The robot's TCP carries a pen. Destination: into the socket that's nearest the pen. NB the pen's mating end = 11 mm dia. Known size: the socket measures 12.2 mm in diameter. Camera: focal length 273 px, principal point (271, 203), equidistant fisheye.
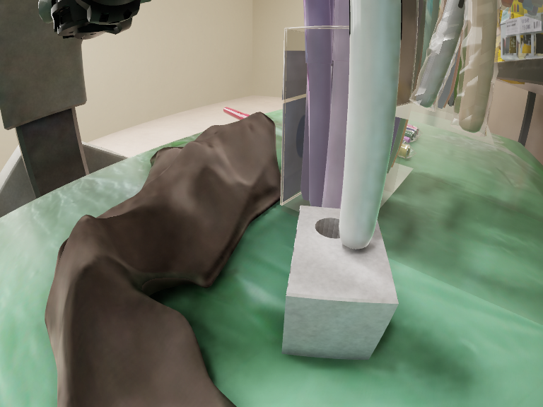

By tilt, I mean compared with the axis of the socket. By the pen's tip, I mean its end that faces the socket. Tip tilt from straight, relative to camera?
2.1° away from the camera.
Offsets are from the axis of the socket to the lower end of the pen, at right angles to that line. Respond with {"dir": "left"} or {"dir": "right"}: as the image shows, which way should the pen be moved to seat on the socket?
{"dir": "left"}
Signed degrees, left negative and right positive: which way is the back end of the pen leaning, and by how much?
-1.8°
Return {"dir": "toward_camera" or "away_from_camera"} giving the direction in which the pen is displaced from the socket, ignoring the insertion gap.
{"dir": "toward_camera"}
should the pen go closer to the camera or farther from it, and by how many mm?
farther from the camera, 8.2 mm
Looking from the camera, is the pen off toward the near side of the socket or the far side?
Near side
